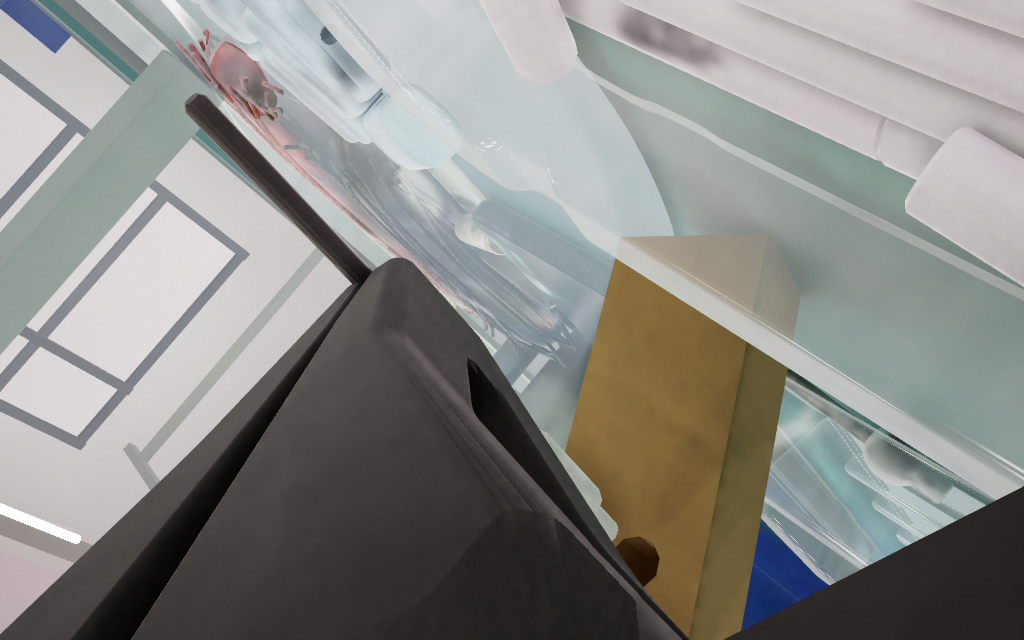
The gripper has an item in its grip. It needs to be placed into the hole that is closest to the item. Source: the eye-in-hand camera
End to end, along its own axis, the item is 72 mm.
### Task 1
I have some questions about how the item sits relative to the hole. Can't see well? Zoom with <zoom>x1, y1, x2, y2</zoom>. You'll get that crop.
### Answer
<zoom>550, 490, 670, 610</zoom>
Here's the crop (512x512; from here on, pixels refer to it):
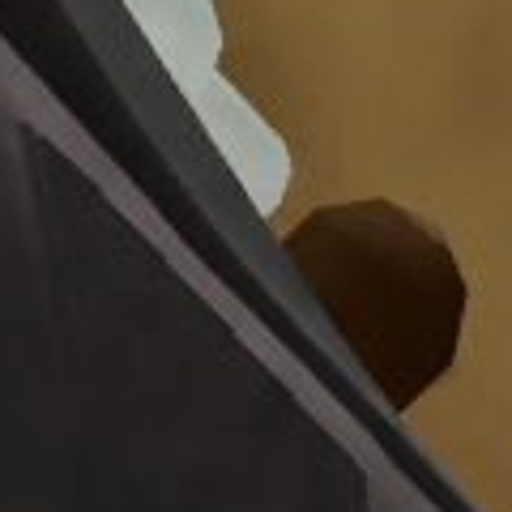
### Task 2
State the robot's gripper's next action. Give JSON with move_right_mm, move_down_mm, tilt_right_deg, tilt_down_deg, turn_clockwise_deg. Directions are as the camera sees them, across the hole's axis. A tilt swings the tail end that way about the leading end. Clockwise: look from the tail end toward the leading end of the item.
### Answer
{"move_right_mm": 0.5, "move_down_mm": 1.7, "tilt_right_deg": 6, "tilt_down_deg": 14, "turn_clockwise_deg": 0}
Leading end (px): [250, 189]
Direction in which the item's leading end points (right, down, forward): [0.54, 0.63, 0.56]
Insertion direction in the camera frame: [0.46, 0.46, 0.76]
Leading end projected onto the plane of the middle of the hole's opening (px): [337, 256]
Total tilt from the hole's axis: 16 degrees
